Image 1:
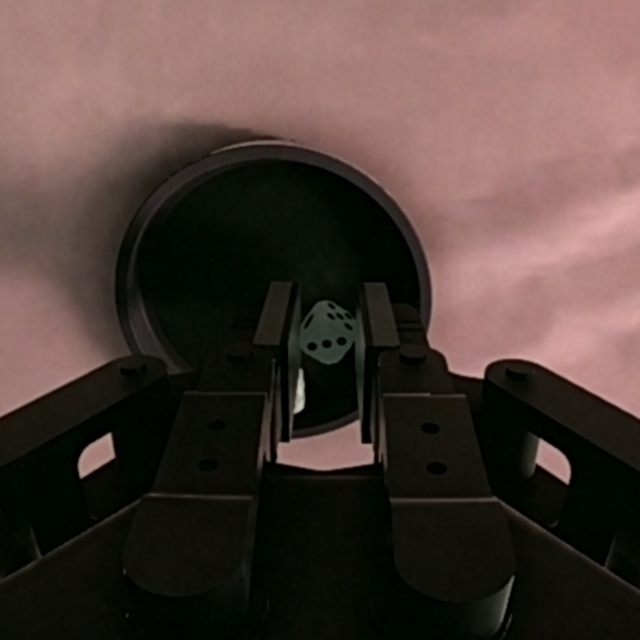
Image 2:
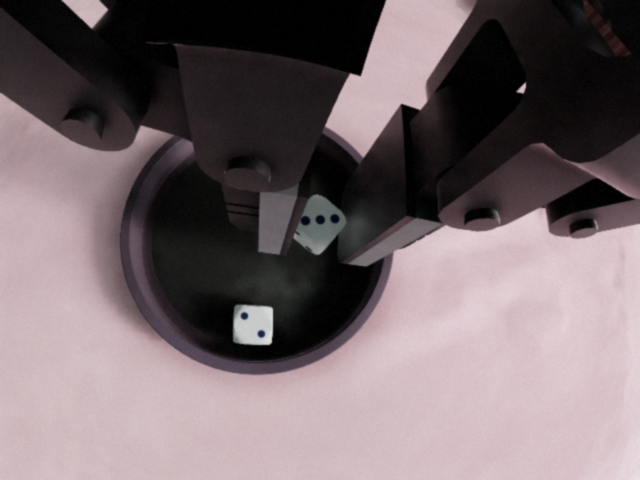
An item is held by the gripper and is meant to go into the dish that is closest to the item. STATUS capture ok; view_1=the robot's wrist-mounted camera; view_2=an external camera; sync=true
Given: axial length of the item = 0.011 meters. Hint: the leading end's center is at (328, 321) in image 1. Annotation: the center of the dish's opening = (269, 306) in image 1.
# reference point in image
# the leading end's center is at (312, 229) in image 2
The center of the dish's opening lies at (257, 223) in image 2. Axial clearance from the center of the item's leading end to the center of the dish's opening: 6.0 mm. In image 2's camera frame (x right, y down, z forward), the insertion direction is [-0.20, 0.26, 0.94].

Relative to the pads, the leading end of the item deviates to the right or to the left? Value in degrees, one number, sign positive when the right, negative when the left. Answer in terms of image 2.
1
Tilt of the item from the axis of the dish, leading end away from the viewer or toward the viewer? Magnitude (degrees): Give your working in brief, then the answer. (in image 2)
Leading end at (312, 229)
10 mm back along its center line: (319, 220)
If it were straight, that would be at (320, 217)
The difference has a component of 3.3 px toward the viewer
At about 3.94 px/mm, that's 3.3 / 3.94 = 0.8 mm
Its back end leans asin(0.8 / 10) = 5° that way, so its leading end points away from the viewer
Answer: Away, 5 degrees
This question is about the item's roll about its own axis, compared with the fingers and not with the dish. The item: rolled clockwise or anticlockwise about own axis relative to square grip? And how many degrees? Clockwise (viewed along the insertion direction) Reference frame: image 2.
Clockwise, 33 degrees
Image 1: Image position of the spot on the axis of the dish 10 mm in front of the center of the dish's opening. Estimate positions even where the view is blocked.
(265, 322)
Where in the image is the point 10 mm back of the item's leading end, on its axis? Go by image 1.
(326, 342)
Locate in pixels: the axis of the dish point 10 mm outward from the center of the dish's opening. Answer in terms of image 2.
(257, 211)
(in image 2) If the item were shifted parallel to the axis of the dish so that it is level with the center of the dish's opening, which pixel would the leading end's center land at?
(309, 235)
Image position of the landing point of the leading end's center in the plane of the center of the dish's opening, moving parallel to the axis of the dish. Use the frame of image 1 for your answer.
(328, 311)
